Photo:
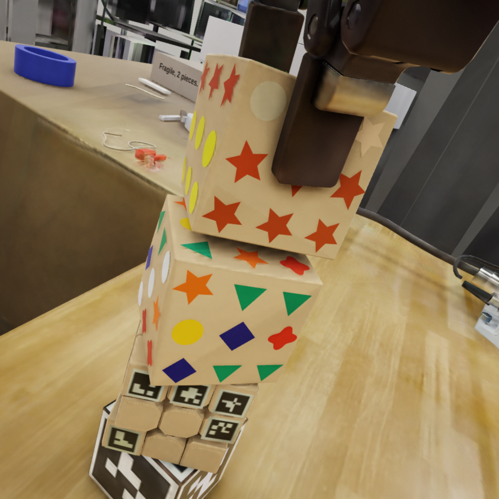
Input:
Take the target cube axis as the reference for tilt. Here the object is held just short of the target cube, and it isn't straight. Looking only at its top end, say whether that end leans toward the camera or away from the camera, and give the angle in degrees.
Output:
Away from the camera, 4°
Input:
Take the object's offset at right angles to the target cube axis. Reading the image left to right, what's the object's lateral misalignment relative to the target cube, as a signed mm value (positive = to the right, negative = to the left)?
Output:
+2 mm
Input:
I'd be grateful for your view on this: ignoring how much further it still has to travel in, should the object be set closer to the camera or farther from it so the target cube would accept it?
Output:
closer
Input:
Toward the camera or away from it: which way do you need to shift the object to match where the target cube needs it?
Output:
Toward
